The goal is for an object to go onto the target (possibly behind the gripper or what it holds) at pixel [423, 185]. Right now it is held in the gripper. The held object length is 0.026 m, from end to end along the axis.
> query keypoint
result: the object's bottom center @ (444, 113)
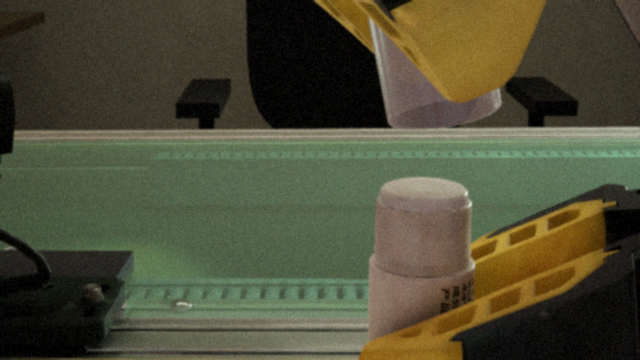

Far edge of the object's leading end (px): (443, 100)
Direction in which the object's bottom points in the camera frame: [0.19, 0.94, 0.28]
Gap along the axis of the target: 18.6 mm
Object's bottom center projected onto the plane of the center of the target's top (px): (442, 194)
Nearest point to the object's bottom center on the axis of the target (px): (425, 106)

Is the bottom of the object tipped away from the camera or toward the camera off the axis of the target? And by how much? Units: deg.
Away, 4°

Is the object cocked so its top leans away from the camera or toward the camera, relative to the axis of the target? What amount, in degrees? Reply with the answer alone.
Toward, 4°

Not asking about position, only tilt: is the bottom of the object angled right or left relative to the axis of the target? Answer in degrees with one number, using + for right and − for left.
11

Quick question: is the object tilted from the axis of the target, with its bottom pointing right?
Yes

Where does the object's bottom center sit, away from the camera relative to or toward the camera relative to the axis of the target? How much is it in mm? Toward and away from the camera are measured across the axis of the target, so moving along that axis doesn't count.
Toward, 8.3 mm

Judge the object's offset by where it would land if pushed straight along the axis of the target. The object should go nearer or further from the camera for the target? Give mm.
Further, 8.3 mm.

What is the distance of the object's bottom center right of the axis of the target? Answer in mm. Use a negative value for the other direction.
4.3

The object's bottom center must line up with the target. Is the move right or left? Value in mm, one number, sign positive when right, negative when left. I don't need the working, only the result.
-4.3
